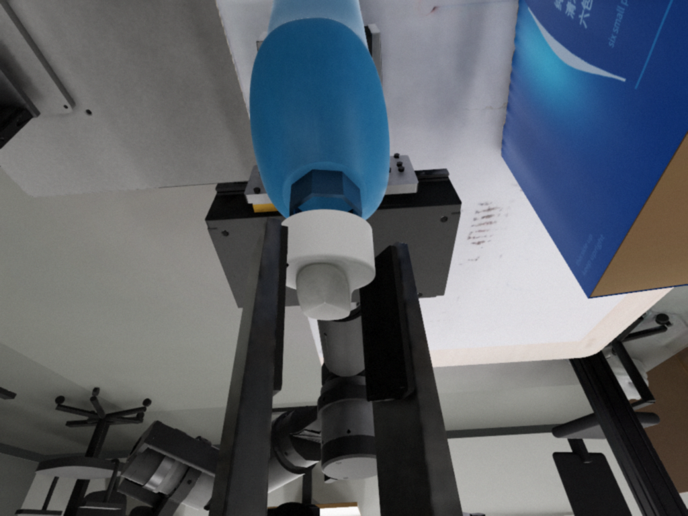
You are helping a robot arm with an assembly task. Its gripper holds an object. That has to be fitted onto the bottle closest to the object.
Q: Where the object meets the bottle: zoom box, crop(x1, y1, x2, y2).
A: crop(260, 130, 460, 330)
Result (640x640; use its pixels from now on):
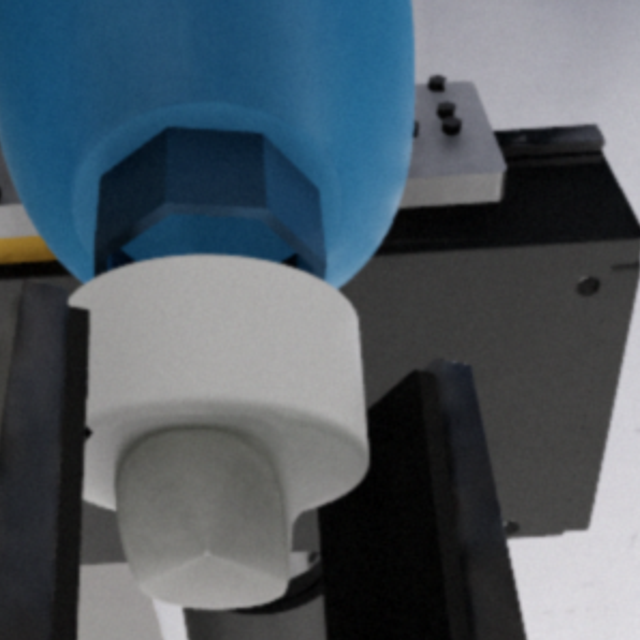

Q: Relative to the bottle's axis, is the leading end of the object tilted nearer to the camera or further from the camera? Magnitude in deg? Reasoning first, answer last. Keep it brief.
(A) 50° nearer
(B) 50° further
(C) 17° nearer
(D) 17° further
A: If it were straight, the object would be seen about 46° from end-on
It's seen about 63° from end-on
Its back end leans 63 - 46 = 17° further from the camera, so its leading end points nearer to the camera
Final answer: C

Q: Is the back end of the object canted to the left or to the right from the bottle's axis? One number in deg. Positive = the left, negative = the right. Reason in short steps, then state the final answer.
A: Leading end at [210, 332]
20 mm back along its center line: [208, 512]
If it were straight, that would be at [211, 485]
The difference has a component of 4.1 px to the left
At about 10.33 px/mm, that's 4.1 / 10.33 = 0.4 mm
Its back end leans asin(0.4 / 20) = 1° that way, so its leading end points to the right
Final answer: 1

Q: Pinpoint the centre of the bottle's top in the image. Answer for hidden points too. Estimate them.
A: [208, 293]

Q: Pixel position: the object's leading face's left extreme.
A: [60, 330]

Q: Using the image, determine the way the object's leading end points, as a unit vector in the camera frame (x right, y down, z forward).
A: [-0.01, -0.92, 0.40]

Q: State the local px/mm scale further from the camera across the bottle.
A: 6.6

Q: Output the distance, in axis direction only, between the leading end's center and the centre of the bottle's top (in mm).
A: 5.9 mm

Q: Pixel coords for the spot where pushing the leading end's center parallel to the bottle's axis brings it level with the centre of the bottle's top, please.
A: [209, 293]
